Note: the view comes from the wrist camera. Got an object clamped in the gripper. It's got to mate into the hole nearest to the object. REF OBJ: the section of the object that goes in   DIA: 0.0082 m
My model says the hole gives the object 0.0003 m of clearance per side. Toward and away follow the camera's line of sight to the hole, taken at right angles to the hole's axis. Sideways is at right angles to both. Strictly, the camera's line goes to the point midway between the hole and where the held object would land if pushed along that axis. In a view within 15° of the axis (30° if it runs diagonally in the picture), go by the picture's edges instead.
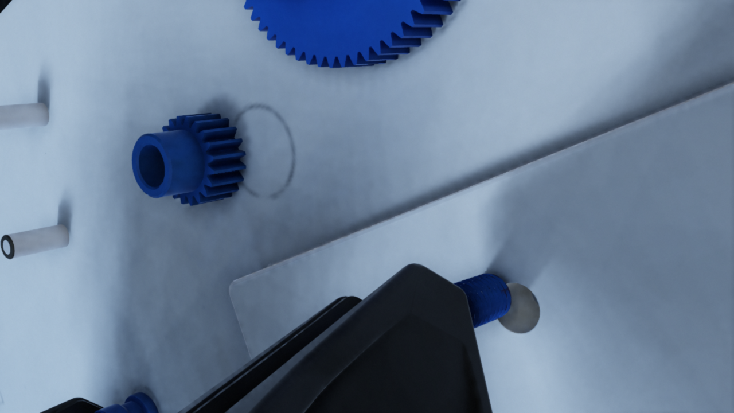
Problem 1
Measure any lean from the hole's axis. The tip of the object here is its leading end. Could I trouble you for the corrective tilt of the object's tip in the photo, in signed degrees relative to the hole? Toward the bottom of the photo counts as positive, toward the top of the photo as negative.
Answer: -3.0°

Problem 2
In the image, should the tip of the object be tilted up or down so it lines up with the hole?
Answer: up

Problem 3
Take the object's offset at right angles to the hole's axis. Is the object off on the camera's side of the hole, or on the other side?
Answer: the other side

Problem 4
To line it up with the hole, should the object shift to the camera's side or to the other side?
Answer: the camera's side

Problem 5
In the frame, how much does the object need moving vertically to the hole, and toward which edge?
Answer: 3.9 mm, toward the bottom edge

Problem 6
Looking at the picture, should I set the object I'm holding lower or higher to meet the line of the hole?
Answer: lower
